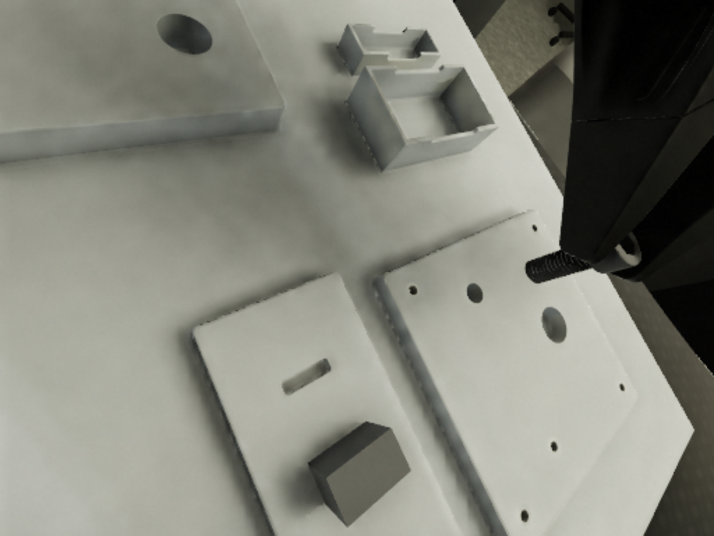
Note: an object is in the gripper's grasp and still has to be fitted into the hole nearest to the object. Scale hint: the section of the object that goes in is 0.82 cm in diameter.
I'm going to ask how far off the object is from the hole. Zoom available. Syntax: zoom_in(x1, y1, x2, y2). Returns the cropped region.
zoom_in(400, 140, 620, 360)
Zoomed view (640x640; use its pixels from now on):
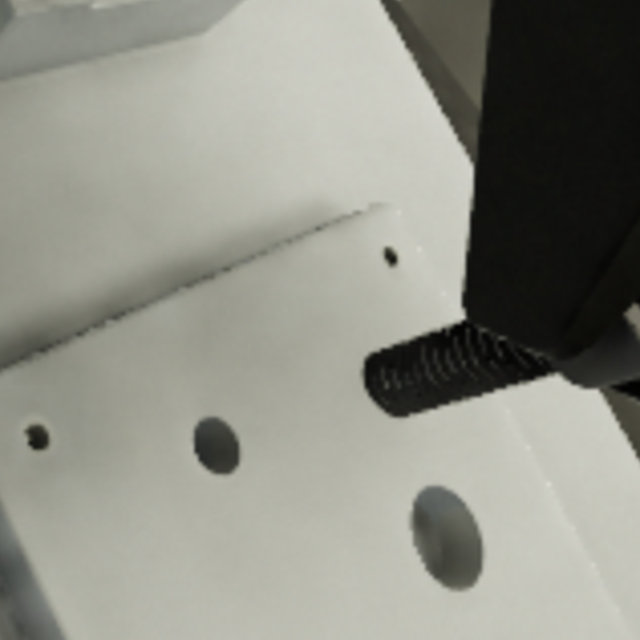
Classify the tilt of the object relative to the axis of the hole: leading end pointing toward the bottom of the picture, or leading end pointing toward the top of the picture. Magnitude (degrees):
0°
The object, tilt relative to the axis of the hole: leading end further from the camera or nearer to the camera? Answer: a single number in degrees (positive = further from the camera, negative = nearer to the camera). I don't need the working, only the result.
0
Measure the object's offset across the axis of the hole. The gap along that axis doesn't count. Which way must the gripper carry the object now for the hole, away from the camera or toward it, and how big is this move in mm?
Away from the camera, 4.2 mm.
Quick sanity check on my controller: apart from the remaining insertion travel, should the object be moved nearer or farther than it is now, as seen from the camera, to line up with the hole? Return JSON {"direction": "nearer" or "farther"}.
{"direction": "farther"}
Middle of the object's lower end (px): (386, 385)
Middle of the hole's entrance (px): (217, 445)
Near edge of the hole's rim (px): (196, 452)
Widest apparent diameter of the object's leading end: 73 px
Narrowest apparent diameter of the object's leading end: 45 px
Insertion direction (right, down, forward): [-0.41, 0.29, 0.86]
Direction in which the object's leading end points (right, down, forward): [-0.41, 0.30, 0.86]
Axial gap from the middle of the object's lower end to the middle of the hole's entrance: 31.5 mm
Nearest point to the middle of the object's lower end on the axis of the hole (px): (410, 386)
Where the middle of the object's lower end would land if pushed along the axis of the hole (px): (195, 445)
